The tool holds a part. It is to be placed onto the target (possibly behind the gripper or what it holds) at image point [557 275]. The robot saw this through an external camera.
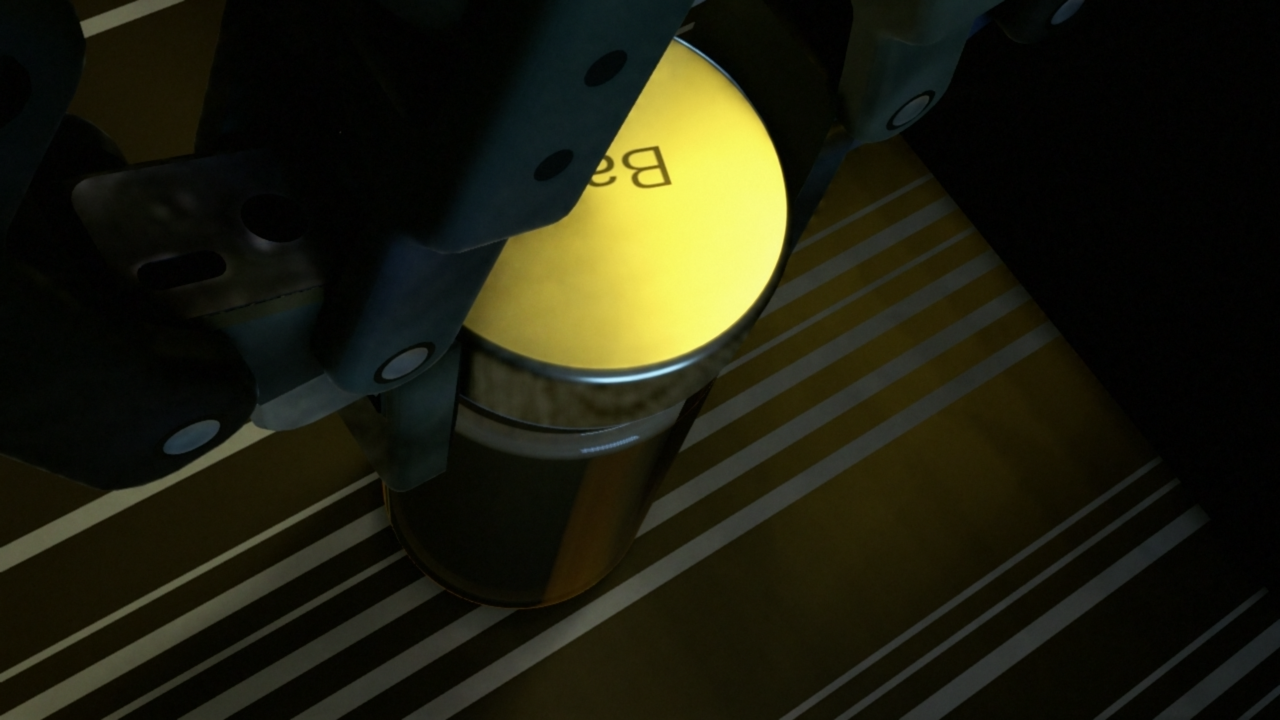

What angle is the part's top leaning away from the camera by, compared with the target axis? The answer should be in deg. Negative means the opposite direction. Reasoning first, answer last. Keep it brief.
If it were straight, the part would be seen about 30° from end-on
It's seen about 29° from end-on
Its top leans 30 - 29 = 1° towards the camera, so its leading end points away from the camera
Answer: -1
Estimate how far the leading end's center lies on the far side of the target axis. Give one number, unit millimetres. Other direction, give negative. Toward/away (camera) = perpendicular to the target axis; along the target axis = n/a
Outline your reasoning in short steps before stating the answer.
Leading end at (568, 243), target at (557, 275)
Gap along the axis ≈ 8.6 mm
Pushed straight on, it lands at (560, 279)
Its miss has a component of 3.3 px towards the camera
Scale that way ≈ 7.55 px/mm
Offset = 3.3 / 7.55 = 0.4 mm
Answer: -0.4
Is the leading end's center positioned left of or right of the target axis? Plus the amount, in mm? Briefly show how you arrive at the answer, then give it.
Leading end at (568, 243), target at (557, 275)
Gap along the axis ≈ 8.6 mm
Pushed straight on, it lands at (560, 279)
Its miss has a component of 4.2 px right
Scale that way ≈ 8.6 px/mm
Offset = 4.2 / 8.6 = 0.5 mm
Answer: 0.5 mm right
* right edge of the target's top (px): (735, 312)
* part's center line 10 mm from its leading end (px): (582, 198)
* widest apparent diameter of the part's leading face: 401 px
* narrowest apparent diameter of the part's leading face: 348 px
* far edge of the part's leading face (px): (600, 82)
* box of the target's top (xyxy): [373, 124, 734, 445]
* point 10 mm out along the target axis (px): (565, 233)
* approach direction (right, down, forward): [-0.15, 0.41, 0.90]
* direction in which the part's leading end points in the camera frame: [-0.19, 0.39, 0.90]
